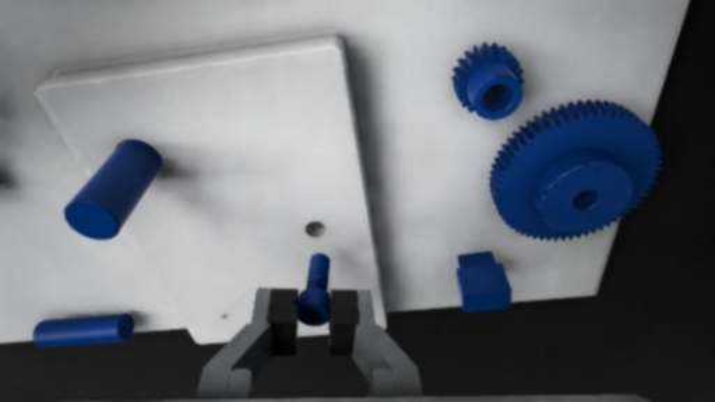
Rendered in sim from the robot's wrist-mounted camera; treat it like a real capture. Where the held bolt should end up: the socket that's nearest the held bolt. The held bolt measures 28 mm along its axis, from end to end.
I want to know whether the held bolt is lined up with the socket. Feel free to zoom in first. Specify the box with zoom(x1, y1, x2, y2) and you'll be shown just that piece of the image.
zoom(230, 200, 390, 360)
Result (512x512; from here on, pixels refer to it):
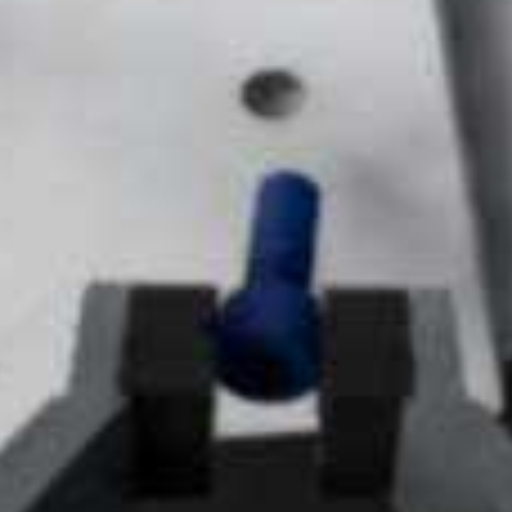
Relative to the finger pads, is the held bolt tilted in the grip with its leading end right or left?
Right
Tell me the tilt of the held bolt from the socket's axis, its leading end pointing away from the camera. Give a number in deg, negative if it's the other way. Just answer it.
1
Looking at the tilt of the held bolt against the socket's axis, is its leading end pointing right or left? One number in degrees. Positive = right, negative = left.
1
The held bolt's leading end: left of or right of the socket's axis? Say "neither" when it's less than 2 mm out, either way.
Right
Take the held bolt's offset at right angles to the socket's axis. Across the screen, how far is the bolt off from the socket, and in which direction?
3.2 mm to the right
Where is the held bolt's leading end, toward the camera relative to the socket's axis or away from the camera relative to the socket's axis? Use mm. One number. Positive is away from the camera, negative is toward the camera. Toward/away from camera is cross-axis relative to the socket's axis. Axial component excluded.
5.8
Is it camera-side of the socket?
No.
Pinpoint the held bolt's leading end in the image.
(289, 191)
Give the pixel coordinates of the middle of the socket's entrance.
(275, 96)
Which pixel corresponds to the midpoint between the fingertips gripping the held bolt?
(269, 313)
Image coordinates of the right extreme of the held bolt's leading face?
(321, 195)
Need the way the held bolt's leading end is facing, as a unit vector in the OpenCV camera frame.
[0.02, -0.60, 0.80]
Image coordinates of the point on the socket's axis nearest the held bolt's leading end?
(268, 157)
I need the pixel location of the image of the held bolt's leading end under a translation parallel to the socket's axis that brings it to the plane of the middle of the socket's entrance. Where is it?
(295, 131)
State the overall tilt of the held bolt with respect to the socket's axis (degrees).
1 degree
